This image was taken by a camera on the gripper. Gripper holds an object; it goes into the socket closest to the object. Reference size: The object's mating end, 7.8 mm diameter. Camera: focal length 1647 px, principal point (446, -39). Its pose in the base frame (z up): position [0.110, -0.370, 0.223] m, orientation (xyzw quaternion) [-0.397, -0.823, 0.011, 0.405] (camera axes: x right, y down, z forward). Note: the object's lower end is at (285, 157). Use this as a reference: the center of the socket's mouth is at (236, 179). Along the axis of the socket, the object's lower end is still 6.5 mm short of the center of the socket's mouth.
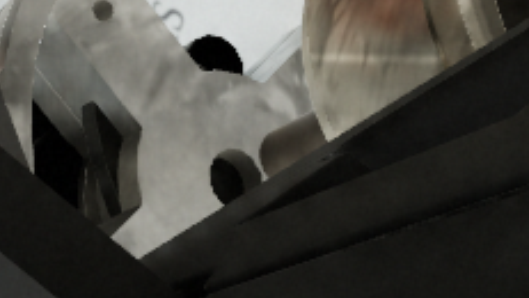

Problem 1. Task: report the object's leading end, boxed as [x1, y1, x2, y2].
[259, 128, 311, 186]
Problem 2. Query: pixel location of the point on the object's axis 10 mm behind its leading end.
(325, 138)
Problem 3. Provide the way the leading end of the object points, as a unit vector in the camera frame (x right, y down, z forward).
[-0.57, 0.34, 0.75]
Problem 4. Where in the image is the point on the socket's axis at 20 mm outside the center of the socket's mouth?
(330, 138)
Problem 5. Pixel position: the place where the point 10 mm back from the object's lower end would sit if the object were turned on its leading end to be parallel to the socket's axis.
(332, 136)
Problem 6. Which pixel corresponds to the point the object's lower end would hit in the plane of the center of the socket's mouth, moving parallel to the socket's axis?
(256, 170)
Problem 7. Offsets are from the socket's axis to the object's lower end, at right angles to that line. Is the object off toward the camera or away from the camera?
away from the camera
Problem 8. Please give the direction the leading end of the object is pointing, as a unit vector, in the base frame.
[-0.09, 0.08, -0.99]
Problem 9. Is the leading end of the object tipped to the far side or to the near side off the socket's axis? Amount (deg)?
Far side, 7 degrees
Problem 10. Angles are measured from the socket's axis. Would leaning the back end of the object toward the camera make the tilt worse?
Yes
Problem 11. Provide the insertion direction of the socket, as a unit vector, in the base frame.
[0.00, 0.00, -1.00]
